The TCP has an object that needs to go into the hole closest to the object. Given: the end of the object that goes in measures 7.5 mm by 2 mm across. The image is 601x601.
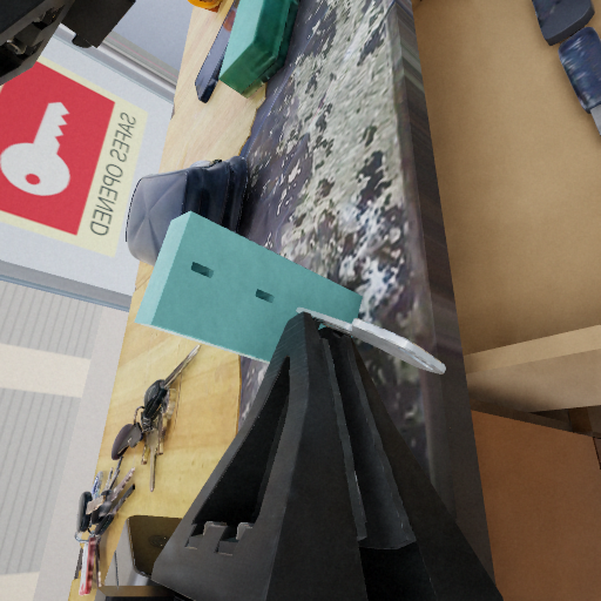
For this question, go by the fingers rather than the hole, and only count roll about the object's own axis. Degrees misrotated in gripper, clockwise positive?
+11°
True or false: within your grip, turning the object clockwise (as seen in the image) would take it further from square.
True
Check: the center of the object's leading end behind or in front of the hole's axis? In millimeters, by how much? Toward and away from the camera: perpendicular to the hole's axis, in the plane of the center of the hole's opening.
In front, 0.5 mm
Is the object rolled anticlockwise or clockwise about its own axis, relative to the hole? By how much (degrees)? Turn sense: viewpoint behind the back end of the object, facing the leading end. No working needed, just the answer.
Clockwise, 9 degrees
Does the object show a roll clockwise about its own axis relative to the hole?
Yes
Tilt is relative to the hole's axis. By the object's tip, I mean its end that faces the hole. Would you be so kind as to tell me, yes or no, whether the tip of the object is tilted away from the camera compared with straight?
Yes
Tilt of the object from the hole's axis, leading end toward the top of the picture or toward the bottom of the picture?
Up
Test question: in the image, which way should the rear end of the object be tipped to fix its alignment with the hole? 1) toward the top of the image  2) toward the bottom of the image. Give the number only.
1
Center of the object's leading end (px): (298, 311)
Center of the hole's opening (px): (264, 296)
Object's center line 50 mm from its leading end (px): (393, 346)
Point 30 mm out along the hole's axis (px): (309, 294)
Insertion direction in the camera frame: [-0.58, 0.01, 0.81]
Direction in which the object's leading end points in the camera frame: [-0.48, -0.15, 0.86]
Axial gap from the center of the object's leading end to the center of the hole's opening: 24.4 mm
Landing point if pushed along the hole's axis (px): (263, 310)
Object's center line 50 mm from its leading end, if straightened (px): (411, 313)
